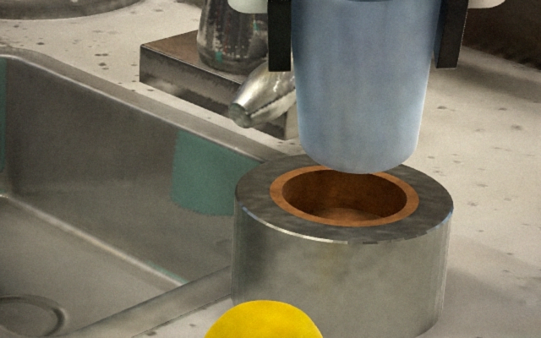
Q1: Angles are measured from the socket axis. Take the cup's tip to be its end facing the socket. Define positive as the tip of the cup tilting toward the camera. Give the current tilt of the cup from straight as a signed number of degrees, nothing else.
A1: -14

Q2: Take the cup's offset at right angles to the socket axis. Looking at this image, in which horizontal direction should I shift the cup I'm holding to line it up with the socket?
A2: To the left.

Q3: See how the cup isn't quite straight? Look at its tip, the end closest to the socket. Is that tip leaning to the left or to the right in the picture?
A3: Right

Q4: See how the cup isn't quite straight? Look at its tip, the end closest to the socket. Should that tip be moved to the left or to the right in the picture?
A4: Left

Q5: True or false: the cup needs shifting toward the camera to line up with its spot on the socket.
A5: True

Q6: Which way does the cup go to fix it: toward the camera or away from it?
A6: Toward the camera, 2 mm.

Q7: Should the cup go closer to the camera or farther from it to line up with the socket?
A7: Closer
